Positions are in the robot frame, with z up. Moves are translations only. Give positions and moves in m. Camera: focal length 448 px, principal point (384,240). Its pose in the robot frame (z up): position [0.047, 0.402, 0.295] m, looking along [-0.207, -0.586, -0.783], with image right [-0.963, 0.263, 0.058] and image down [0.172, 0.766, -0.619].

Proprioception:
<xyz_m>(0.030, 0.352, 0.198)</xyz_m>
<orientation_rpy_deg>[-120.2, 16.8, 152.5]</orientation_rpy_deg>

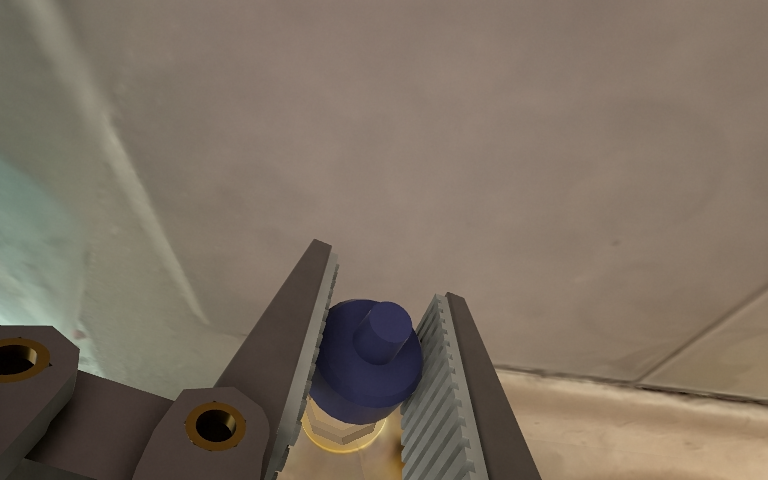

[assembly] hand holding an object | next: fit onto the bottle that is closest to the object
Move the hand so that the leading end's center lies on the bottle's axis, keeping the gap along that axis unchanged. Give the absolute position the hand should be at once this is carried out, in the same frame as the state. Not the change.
(0.033, 0.355, 0.198)
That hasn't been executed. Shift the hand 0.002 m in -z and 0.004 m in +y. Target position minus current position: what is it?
(0.000, 0.004, -0.002)
